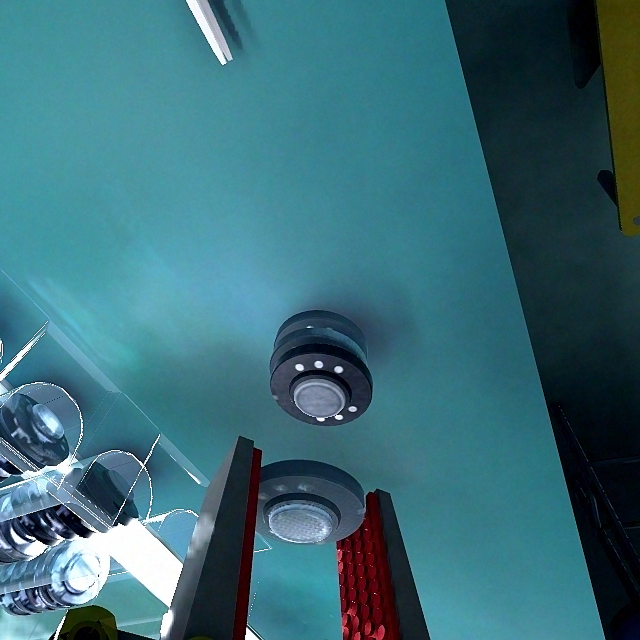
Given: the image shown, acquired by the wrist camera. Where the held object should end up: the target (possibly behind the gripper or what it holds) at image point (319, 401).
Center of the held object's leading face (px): x=303, y=496
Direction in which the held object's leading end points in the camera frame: [0.04, -0.62, 0.78]
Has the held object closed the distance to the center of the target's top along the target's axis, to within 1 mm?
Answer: No
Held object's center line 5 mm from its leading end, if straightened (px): x=300, y=512
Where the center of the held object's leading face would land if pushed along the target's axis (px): x=318, y=406
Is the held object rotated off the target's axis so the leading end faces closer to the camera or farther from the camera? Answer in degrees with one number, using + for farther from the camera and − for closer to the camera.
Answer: 0
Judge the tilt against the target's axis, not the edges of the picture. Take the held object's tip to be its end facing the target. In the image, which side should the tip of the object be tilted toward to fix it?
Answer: Right
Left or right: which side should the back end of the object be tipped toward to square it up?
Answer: Left
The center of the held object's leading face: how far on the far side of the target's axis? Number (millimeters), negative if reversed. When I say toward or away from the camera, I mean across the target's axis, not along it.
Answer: 2.5
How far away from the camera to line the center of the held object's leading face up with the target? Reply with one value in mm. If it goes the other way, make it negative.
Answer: -2.5
